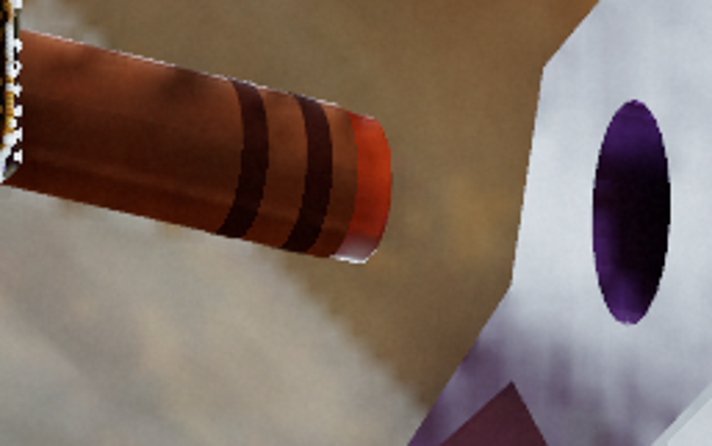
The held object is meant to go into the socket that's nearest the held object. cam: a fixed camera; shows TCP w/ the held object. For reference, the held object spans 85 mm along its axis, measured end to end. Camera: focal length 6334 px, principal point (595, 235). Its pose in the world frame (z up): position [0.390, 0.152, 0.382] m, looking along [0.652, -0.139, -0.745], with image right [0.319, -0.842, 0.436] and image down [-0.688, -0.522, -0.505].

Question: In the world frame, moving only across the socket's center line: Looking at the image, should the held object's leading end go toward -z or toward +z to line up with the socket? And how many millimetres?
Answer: 2.7 mm +z

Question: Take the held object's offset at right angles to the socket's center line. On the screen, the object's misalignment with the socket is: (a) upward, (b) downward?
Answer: (b) downward

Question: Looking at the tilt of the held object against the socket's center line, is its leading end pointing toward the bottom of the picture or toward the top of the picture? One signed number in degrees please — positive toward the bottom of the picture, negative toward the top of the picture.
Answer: 3

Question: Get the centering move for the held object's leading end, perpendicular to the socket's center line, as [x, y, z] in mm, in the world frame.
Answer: [0.3, 0.1, 2.7]

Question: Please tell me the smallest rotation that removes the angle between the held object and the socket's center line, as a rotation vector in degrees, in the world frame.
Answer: [-3, -2, 1]

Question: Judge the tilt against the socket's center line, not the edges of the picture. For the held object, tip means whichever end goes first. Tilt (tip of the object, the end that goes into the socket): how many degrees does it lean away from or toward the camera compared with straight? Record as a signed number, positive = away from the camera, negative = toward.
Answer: 2°

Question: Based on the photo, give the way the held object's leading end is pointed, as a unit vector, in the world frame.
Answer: [0.43, -0.90, -0.06]

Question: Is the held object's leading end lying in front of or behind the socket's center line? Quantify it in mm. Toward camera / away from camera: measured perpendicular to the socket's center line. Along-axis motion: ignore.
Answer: 2.1 mm behind

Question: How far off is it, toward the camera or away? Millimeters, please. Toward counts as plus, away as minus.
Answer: -2.1 mm

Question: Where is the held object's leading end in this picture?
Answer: (372, 191)

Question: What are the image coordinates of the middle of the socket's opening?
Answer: (630, 212)

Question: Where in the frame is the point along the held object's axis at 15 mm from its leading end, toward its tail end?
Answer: (179, 145)

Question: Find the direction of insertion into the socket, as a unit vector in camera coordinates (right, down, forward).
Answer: [0.90, 0.16, 0.41]

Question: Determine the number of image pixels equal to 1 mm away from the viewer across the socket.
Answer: 5.9

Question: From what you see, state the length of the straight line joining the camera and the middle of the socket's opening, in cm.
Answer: 44.9 cm

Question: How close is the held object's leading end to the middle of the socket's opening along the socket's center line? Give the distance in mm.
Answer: 18.9 mm

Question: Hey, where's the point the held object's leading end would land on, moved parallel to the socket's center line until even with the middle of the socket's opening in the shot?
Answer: (614, 234)

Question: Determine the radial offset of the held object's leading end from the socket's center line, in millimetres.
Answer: 2.7
